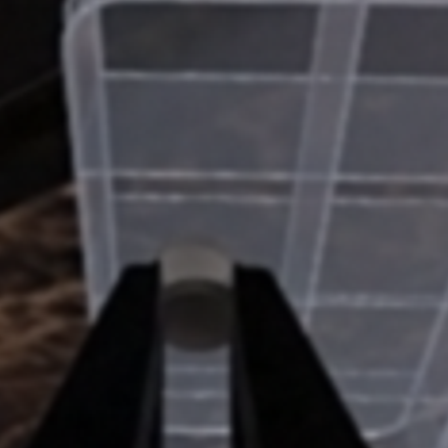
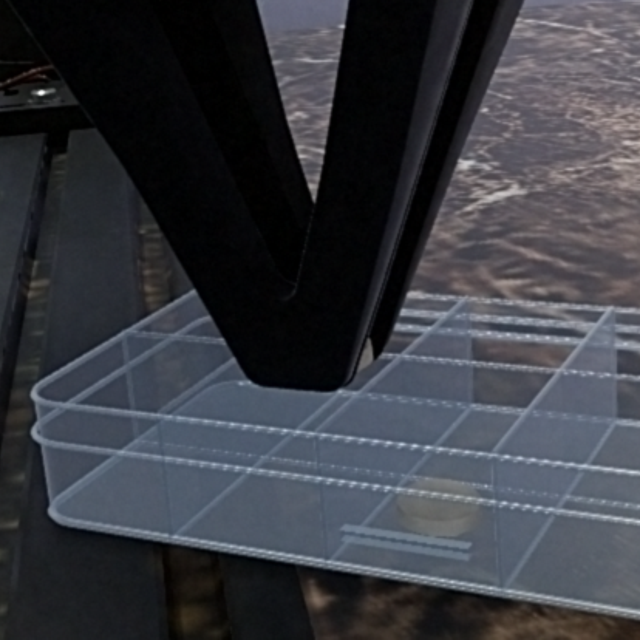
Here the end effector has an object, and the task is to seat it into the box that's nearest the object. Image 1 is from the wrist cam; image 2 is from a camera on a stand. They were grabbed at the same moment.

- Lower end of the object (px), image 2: [332, 371]
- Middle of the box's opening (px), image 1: [202, 242]
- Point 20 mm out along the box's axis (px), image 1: [203, 383]
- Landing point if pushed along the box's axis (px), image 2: [334, 390]
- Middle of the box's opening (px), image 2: [283, 384]
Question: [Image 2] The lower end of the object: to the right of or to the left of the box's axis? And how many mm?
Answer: Right, 7.3 mm
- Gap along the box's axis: 2.9 mm
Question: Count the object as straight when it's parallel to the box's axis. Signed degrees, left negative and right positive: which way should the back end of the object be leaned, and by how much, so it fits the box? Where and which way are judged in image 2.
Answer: +4°
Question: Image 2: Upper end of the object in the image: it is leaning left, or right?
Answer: left
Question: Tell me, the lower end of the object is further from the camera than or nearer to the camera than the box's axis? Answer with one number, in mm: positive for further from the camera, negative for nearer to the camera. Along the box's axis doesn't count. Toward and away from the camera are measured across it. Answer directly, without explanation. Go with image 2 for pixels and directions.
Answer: -4.2
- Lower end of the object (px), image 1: [197, 300]
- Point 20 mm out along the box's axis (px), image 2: [272, 253]
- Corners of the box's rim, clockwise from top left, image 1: [81, 174], [328, 179], [307, 301], [93, 297]
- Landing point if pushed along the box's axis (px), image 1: [197, 283]
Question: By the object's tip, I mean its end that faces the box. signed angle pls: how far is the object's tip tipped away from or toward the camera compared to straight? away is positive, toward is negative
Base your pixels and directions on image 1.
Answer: +4°
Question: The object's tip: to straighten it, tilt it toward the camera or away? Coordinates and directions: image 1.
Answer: Toward, by 4°.
